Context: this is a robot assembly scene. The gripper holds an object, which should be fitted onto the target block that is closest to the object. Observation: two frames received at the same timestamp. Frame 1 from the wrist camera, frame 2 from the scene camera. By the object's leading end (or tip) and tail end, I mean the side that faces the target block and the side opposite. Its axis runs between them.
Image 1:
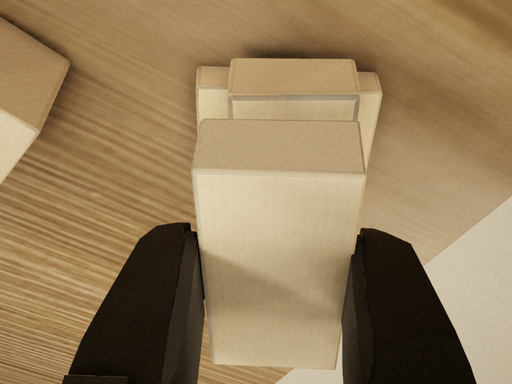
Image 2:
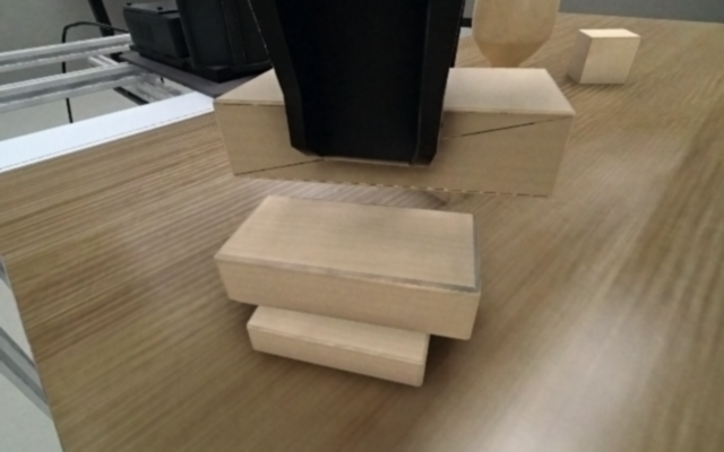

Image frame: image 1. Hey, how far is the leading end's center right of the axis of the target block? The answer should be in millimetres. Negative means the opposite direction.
-3.3

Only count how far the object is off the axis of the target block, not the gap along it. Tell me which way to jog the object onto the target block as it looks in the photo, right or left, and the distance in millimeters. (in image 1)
Right, 3.3 millimeters

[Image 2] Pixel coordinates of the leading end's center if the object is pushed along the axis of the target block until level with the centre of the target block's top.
[389, 228]

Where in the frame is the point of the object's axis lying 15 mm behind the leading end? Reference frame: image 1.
[275, 286]

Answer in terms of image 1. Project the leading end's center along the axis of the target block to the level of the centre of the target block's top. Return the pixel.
[276, 170]

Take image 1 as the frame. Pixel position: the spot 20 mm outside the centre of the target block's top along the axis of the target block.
[292, 258]

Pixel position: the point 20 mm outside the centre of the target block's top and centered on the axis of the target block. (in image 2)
[347, 159]

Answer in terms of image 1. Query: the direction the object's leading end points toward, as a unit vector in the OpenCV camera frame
[0.04, -0.69, 0.72]

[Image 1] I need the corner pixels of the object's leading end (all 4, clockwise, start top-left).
[200, 116], [359, 118], [332, 314], [217, 311]

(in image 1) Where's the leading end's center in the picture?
[276, 230]

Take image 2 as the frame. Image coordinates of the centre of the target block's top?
[352, 233]

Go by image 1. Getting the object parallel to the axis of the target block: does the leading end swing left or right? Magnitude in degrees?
left, 1°

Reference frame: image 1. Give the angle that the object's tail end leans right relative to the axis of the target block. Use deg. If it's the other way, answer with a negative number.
-1

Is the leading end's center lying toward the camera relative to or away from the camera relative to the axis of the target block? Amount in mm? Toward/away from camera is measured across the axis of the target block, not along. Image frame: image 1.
toward, 8.9 mm

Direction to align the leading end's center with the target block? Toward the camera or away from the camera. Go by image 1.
away

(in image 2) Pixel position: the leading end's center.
[390, 155]

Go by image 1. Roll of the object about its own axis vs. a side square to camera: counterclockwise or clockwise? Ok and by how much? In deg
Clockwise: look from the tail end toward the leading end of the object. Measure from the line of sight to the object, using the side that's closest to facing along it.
0°

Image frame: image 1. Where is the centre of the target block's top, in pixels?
[290, 197]

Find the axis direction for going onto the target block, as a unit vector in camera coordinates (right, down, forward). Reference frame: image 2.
[0.04, 0.80, 0.59]
